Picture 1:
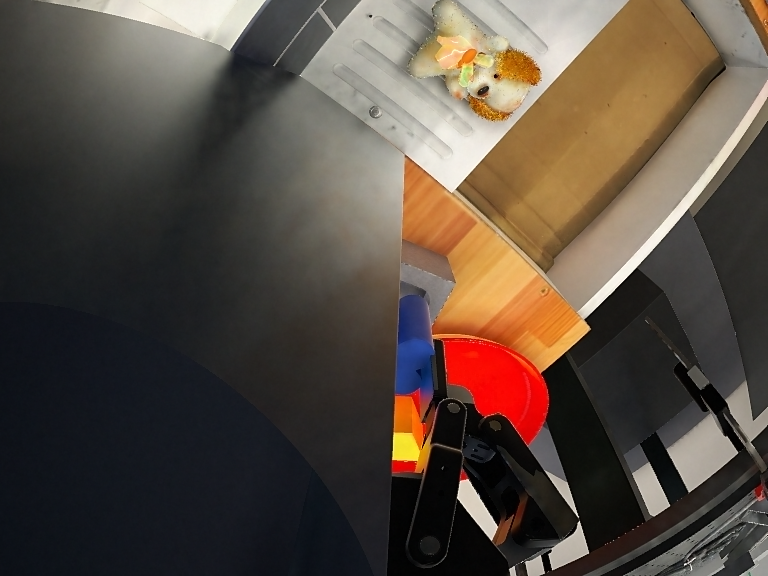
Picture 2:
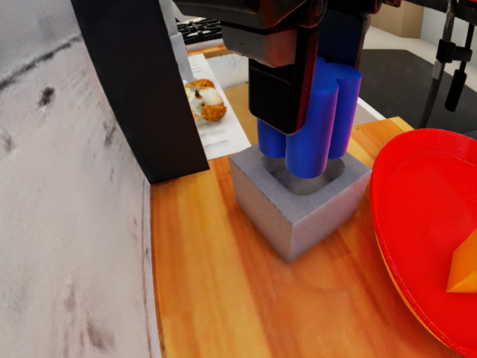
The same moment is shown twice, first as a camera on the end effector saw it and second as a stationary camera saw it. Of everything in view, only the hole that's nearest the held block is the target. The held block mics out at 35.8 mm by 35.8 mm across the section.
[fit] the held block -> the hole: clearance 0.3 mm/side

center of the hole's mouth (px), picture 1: (393, 308)
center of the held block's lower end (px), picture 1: (391, 318)
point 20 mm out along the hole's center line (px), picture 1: (393, 328)
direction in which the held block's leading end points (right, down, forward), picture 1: [0.03, -0.48, 0.87]
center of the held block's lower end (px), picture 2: (303, 146)
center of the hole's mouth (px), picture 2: (303, 162)
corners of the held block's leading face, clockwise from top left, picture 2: (250, 145), (299, 117), (353, 147), (307, 185)
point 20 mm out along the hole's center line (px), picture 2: (305, 130)
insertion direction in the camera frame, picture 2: [0.11, 0.70, 0.71]
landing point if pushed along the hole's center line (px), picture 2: (301, 163)
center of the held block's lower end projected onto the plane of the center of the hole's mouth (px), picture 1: (391, 307)
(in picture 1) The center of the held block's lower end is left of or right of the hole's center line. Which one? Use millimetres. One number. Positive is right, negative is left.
-1
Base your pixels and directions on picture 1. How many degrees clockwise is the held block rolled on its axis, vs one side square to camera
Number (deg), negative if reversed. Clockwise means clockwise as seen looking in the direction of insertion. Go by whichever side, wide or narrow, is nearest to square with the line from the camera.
14
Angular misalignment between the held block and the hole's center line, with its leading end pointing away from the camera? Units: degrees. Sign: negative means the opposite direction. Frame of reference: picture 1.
-1
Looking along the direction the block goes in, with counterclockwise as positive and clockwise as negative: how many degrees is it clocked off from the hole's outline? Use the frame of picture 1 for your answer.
7°
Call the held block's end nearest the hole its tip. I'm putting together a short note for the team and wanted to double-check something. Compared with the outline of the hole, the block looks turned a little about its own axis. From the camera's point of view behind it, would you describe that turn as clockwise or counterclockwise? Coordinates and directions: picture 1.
Counterclockwise
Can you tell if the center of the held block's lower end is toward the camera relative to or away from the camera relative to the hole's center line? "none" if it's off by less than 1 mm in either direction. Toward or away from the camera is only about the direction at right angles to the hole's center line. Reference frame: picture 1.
none
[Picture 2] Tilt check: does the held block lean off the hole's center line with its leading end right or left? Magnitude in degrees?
left, 1 degree
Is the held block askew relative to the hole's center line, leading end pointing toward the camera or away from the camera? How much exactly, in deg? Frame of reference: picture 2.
away, 1 degree
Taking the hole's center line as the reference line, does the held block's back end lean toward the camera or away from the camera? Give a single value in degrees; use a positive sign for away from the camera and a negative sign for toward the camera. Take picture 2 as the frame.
-1
